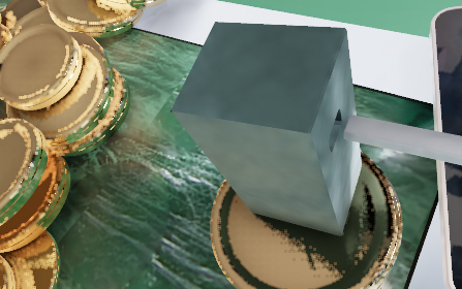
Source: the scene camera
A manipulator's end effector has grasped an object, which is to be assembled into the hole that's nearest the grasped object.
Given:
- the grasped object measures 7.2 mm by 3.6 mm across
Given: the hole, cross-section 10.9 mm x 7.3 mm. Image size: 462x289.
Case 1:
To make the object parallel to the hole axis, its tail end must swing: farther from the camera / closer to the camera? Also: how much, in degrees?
Closer, 3 degrees
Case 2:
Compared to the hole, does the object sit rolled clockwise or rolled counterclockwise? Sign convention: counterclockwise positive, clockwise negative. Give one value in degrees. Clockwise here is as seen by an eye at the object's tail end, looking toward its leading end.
-12
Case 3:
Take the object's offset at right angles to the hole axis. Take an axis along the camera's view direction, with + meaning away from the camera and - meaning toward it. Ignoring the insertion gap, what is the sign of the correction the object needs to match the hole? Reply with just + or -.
-
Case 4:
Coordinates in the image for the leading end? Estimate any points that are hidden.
[346, 126]
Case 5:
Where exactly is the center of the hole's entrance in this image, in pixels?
[335, 130]
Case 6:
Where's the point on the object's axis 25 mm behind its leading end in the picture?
[445, 147]
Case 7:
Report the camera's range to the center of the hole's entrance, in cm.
10.9 cm
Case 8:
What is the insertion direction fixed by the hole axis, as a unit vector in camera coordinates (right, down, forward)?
[-0.89, -0.19, 0.42]
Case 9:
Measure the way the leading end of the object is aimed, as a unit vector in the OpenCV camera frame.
[-0.90, -0.25, 0.37]
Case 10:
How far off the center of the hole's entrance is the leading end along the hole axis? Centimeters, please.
0.18 cm
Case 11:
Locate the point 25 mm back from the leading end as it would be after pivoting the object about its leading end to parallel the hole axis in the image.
[446, 141]
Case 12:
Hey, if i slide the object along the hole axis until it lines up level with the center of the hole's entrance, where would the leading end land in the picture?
[340, 125]
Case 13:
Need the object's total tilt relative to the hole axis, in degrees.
4 degrees
